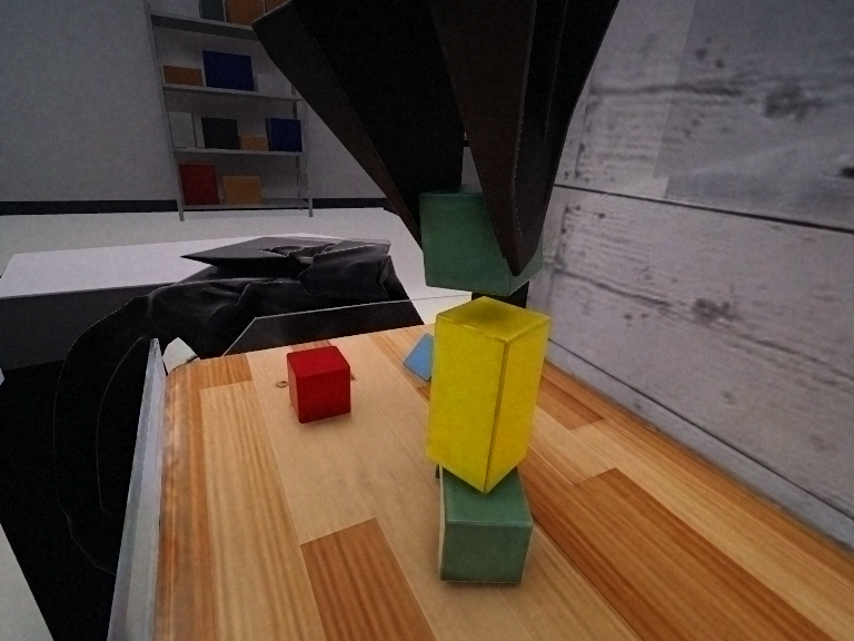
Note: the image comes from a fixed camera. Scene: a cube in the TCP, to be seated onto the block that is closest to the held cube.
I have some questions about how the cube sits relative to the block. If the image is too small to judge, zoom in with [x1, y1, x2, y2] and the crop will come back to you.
[330, 160, 590, 420]
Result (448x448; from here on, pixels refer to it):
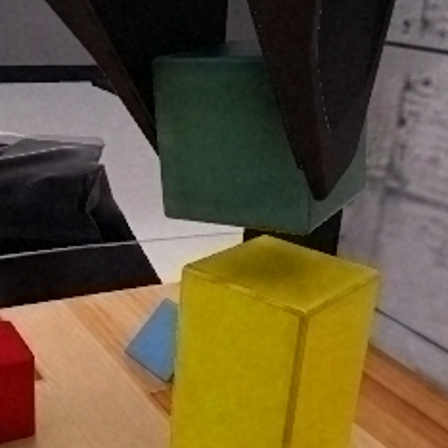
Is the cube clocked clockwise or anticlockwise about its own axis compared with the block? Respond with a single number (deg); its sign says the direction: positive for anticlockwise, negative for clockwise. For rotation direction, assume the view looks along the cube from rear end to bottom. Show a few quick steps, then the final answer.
Across its bottom, its midline runs from [201, 198] to [340, 212]
Matched to the block, that would run from [207, 195] to [335, 216]
So it's rolled about 8° anticlockwise
Answer: 8
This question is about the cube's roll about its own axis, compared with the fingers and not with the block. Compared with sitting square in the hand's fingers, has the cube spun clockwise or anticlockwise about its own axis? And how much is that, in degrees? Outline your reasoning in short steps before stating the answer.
Across its bottom, its midline runs from [201, 198] to [340, 212]
Square in the fingers, that would run from [208, 195] to [334, 216]
So it's rolled about 9° anticlockwise
Answer: 9° anticlockwise
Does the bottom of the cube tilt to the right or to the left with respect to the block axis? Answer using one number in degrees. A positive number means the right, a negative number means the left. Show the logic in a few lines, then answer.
Bottom at [267, 205]
20 mm back along its center line: [264, 98]
If it were straight, that would be at [278, 99]
The difference has a component of 14.7 px to the left
At about 5.55 px/mm, that's 14.7 / 5.55 = 2.6 mm
Its rear end leans asin(2.6 / 20) = 7° that way, so its bottom points to the right
Answer: 7
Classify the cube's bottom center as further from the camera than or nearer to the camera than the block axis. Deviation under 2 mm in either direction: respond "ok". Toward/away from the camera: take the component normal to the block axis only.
ok
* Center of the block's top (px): [282, 267]
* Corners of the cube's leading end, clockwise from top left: [161, 219], [235, 180], [367, 191], [308, 237]
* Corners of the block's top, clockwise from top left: [179, 264], [263, 232], [382, 269], [306, 312]
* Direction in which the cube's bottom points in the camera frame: [0.08, 0.93, 0.37]
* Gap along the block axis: 11.8 mm
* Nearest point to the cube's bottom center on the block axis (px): [289, 209]
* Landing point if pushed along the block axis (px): [260, 262]
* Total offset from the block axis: 4.4 mm
